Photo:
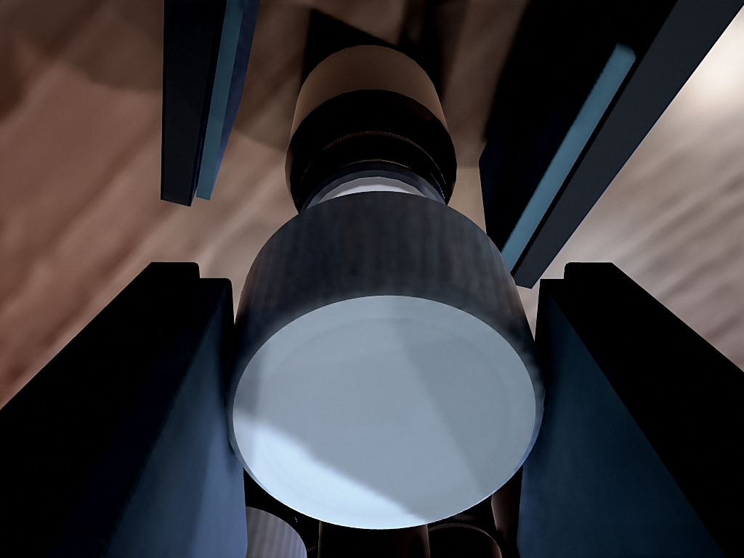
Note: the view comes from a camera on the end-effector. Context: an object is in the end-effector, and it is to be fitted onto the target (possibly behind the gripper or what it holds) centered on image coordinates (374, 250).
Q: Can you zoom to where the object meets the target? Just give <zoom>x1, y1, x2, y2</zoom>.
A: <zoom>200, 0, 640, 440</zoom>
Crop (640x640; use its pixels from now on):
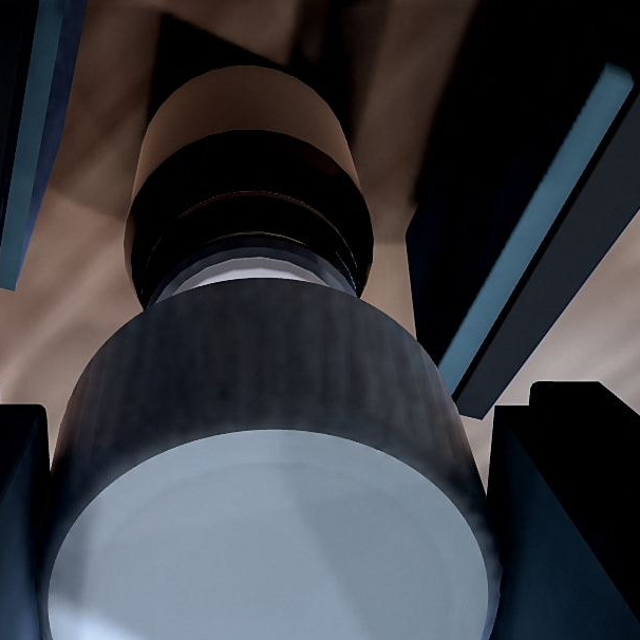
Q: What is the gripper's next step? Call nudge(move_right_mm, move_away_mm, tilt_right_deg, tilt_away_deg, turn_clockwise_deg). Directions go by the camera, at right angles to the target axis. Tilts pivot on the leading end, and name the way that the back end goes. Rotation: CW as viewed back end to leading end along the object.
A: nudge(0.0, 1.6, 0, 1, 0)
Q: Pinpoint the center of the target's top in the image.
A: (254, 363)
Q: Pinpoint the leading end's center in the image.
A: (260, 459)
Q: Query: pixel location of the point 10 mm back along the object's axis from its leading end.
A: (265, 550)
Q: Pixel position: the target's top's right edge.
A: (359, 358)
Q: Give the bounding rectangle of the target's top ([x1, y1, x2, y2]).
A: [151, 268, 358, 449]
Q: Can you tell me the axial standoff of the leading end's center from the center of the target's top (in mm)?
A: 16.5
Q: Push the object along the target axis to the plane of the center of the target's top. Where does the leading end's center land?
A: (254, 346)
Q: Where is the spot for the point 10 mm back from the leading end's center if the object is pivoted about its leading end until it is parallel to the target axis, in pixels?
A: (265, 552)
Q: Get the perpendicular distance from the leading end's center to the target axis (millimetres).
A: 1.6
